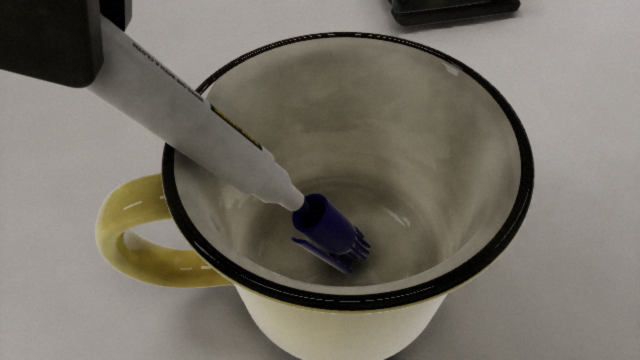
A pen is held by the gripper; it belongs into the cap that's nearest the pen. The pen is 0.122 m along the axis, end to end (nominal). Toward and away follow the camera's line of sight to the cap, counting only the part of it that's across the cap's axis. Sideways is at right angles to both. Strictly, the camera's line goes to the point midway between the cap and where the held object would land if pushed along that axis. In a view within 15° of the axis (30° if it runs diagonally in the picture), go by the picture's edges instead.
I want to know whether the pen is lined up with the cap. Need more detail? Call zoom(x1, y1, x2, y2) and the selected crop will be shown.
zoom(230, 180, 330, 280)
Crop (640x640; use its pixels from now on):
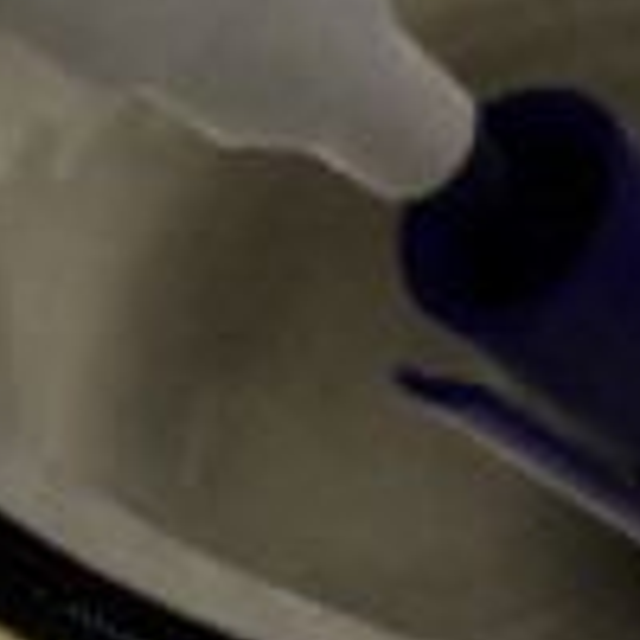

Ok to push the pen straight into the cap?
Yes. It's lined up and straight, so push it straight in.
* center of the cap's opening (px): [508, 204]
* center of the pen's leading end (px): [500, 198]
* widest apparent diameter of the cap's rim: 231 px
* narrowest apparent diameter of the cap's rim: 167 px
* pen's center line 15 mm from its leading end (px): [337, 77]
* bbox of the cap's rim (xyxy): [412, 102, 608, 310]
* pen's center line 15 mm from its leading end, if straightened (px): [347, 73]
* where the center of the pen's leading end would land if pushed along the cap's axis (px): [508, 205]
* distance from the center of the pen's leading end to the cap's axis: 0.1 mm
